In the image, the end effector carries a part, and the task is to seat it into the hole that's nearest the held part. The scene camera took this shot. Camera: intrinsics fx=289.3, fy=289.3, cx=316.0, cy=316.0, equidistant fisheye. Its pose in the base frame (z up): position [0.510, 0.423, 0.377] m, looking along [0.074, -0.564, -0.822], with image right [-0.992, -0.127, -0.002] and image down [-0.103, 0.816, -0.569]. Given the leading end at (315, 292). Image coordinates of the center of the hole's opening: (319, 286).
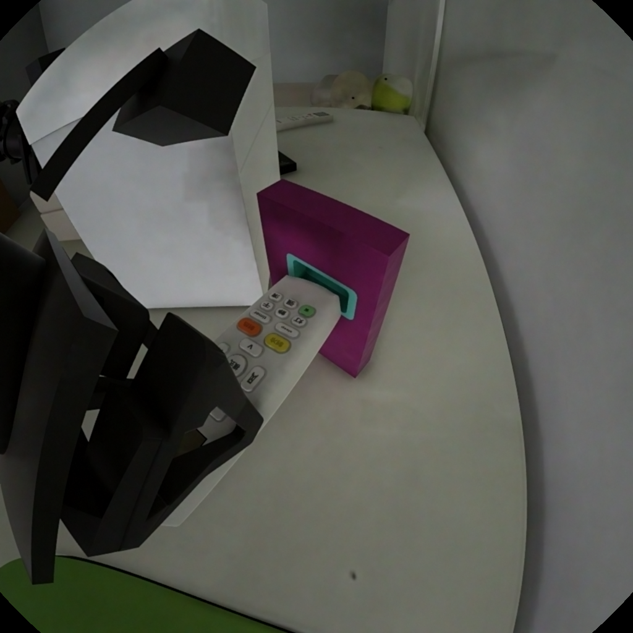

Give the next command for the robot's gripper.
Swing the part's rear end 4 degrees toward the top of the picture, pivoting on its leading end. Turn it 9 degrees clockwise, as seen from its rear end. Move the part 1.0 mm toward the top of the picture. Then slide it straight in.
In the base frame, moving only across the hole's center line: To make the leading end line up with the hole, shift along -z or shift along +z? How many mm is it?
-z, 0.1 mm
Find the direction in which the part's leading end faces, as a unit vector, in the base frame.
[-0.47, -0.88, 0.02]
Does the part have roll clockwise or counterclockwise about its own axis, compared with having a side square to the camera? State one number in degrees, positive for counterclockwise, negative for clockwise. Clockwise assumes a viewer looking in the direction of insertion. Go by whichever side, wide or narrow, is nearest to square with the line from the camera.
35
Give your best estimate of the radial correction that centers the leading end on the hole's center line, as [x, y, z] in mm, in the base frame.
[1.0, -0.6, -0.1]
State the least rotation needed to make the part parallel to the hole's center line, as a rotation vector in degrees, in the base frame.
[1, 0, -4]
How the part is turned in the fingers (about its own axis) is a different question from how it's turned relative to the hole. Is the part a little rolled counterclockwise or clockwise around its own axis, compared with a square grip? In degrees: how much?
Clockwise, 1 degree
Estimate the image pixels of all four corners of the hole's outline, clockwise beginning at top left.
(292, 258), (349, 291), (346, 314), (294, 282)
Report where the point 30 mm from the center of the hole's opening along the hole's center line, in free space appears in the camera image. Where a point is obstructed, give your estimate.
(286, 318)
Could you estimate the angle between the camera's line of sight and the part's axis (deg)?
60 degrees
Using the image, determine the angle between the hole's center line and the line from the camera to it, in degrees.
59 degrees
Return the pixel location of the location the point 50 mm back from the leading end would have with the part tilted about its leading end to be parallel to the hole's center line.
(256, 349)
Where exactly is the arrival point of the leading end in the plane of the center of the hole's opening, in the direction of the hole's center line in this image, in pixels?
(321, 287)
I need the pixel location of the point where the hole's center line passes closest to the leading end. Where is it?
(314, 291)
